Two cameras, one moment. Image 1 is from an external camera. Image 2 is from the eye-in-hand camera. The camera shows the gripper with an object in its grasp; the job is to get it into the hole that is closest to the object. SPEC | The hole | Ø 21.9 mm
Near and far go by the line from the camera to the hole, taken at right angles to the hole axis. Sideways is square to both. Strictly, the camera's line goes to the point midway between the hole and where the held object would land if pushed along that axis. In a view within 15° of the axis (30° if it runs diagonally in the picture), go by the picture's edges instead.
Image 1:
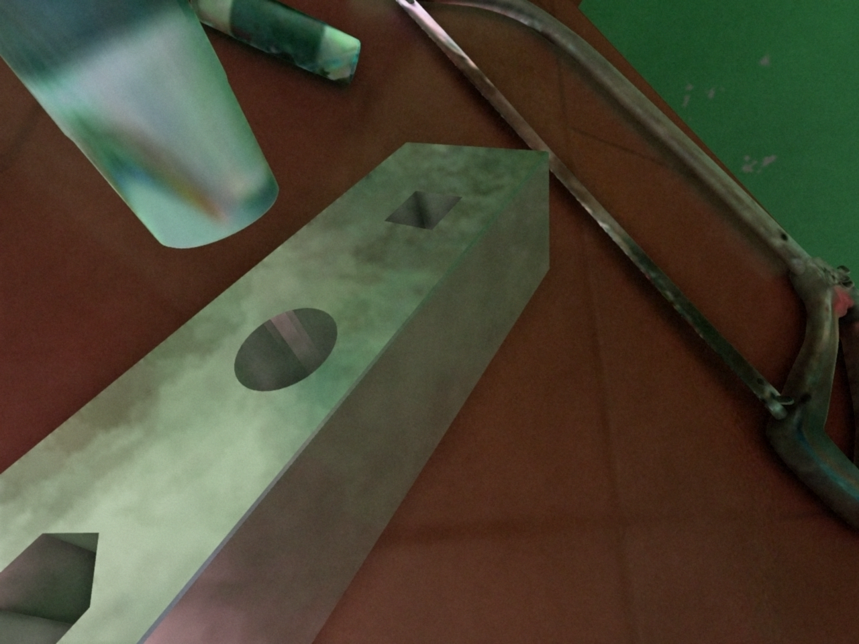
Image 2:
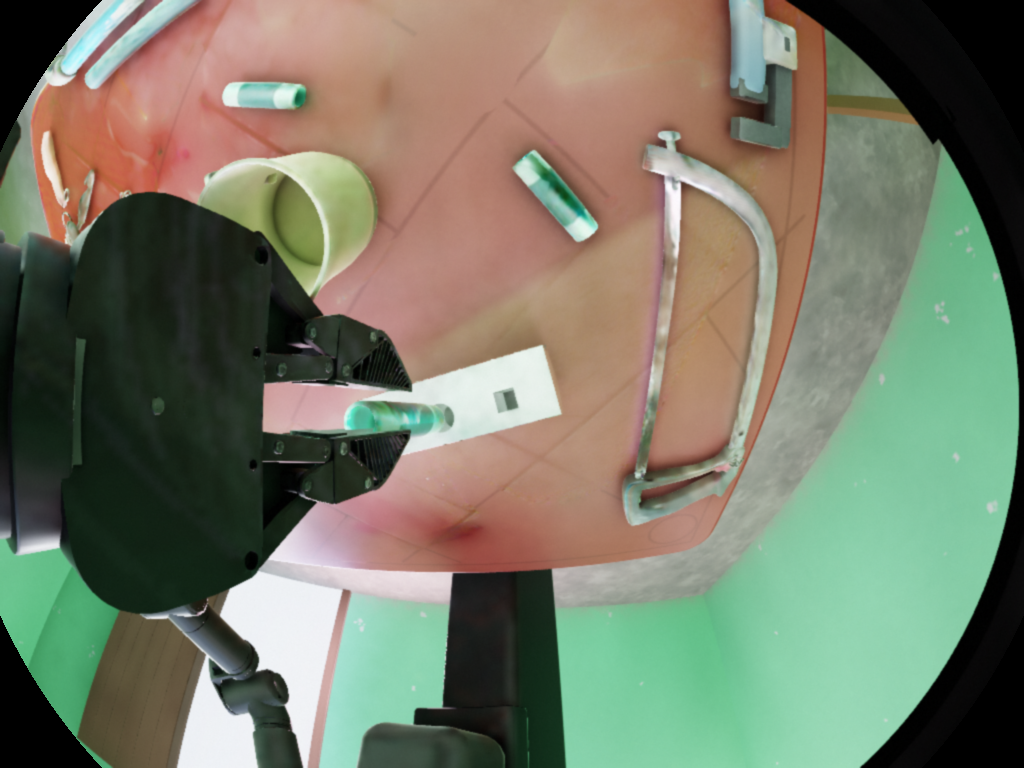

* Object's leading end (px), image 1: [222, 214]
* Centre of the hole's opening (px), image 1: [286, 346]
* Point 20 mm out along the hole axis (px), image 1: [232, 271]
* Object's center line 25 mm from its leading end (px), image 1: [102, 29]
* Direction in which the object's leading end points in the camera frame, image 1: [0.23, 0.70, 0.67]
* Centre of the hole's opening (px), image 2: [440, 418]
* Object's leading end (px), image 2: [431, 419]
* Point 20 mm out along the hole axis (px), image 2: [430, 419]
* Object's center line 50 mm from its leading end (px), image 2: [399, 420]
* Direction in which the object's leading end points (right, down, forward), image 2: [0.16, 0.07, 0.99]
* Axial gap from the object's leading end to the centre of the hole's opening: 28.8 mm
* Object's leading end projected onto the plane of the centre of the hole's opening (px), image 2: [445, 417]
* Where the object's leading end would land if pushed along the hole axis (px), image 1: [299, 333]
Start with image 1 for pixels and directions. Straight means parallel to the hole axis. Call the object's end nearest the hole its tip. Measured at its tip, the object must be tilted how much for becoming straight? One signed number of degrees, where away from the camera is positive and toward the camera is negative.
+3°
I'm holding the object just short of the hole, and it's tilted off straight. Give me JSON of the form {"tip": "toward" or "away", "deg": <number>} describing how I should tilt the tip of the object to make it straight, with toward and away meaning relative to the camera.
{"tip": "away", "deg": 3}
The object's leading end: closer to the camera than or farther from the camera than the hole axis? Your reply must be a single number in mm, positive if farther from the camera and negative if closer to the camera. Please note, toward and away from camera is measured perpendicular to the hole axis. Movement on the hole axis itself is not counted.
1.1
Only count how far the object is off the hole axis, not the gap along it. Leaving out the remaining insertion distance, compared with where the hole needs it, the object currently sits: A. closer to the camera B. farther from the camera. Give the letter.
B
